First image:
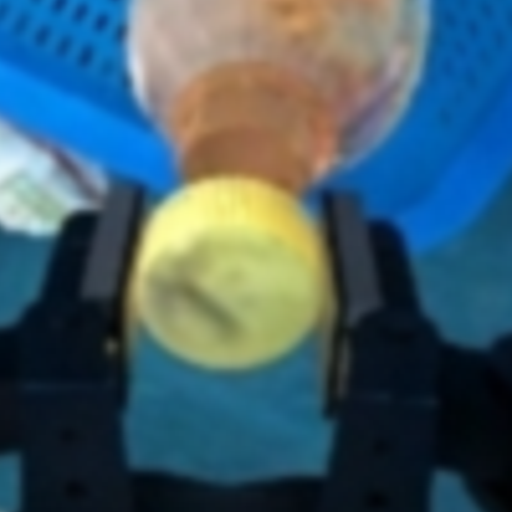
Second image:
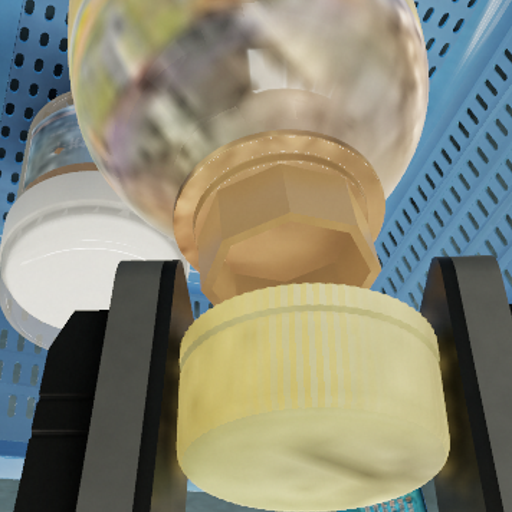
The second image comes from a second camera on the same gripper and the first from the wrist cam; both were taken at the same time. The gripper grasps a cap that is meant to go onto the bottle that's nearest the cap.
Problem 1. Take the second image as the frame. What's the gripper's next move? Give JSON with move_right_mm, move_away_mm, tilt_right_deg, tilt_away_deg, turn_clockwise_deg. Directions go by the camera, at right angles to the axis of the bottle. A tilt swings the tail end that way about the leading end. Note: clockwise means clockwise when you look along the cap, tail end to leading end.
{"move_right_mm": -0.2, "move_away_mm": 4.5, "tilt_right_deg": 8, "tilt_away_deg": -7, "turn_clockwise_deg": 0}
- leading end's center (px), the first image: [231, 254]
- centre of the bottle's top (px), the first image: [243, 174]
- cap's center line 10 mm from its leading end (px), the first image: [230, 287]
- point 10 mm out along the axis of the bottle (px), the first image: [235, 209]
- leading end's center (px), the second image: [309, 355]
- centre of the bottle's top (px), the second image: [293, 279]
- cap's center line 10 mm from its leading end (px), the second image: [311, 433]
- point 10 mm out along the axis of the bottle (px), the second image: [303, 335]
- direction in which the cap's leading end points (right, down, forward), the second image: [-0.03, -0.80, 0.60]
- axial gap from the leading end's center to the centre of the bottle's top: 16.8 mm
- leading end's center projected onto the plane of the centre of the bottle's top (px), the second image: [290, 256]
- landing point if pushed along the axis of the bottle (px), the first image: [243, 194]
